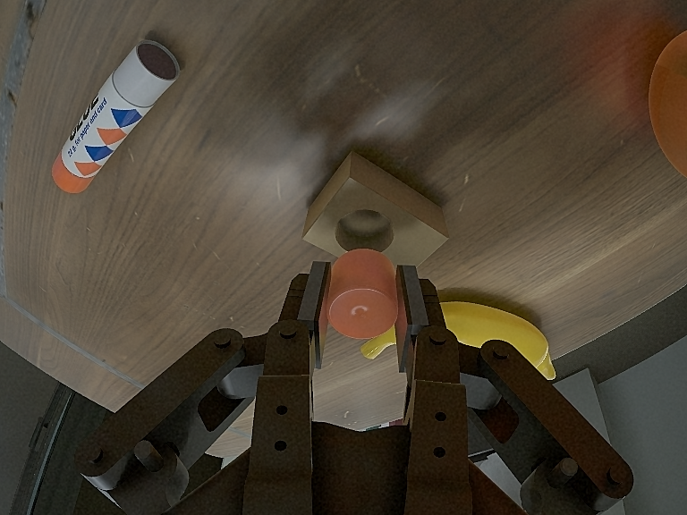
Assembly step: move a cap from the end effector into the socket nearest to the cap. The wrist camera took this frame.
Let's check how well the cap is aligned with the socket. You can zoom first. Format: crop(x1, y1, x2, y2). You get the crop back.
crop(250, 170, 440, 360)
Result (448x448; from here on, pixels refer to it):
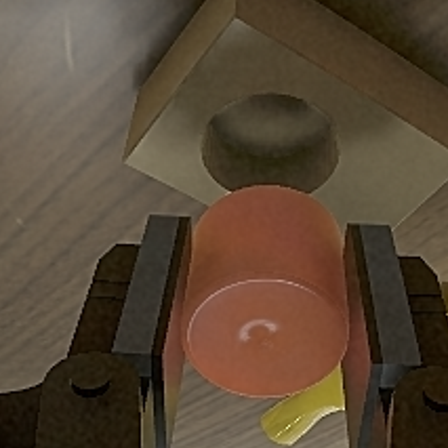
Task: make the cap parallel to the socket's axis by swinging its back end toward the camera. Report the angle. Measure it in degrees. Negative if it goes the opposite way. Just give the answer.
-11
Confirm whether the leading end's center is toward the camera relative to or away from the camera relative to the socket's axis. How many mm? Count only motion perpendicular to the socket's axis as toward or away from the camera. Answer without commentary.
Away, 2.0 mm
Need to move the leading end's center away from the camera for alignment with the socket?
No
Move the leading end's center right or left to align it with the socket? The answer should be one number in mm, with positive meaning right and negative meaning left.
0.0
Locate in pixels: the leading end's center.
(267, 250)
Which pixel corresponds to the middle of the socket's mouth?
(270, 150)
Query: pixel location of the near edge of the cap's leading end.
(269, 184)
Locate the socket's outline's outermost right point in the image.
(340, 152)
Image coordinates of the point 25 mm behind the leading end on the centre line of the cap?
(264, 341)
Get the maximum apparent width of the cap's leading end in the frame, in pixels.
151 px
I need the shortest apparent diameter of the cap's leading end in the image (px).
124 px
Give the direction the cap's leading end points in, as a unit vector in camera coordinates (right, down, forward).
[0.07, -0.52, 0.85]
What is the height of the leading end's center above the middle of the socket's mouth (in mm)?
25.9 mm
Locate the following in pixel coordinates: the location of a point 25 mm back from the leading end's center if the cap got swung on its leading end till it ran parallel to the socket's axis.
(264, 362)
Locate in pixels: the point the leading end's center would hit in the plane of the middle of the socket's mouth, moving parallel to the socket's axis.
(269, 158)
